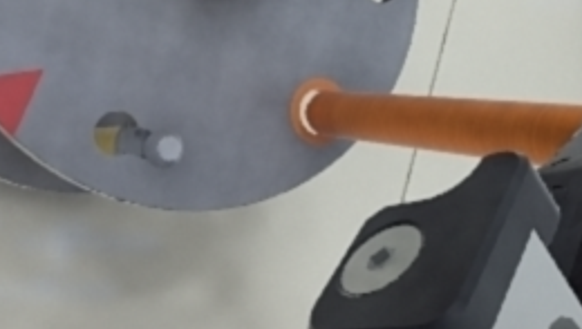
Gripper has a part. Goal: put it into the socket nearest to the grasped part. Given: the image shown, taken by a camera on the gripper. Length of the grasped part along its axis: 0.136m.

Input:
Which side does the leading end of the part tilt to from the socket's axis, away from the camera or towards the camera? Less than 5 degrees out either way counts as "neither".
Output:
neither
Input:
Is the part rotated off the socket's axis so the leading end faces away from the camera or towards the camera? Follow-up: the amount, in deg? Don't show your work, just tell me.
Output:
away, 1 degree
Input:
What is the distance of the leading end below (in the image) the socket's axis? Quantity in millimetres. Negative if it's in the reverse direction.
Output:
0.2
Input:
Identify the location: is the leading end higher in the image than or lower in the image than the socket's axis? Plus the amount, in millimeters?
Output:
lower, 0.2 mm
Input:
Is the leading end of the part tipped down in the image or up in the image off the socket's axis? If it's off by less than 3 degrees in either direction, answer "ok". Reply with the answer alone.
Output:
up
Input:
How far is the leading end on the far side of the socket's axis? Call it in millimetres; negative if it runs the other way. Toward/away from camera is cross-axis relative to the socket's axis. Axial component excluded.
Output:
-1.8
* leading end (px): (319, 112)
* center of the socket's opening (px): (320, 111)
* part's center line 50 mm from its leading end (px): (428, 123)
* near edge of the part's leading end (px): (302, 113)
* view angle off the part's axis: 29 degrees
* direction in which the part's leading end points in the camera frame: [-0.56, 0.03, 0.83]
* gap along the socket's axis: 2.5 mm
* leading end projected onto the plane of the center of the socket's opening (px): (314, 112)
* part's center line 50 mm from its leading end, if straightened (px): (432, 105)
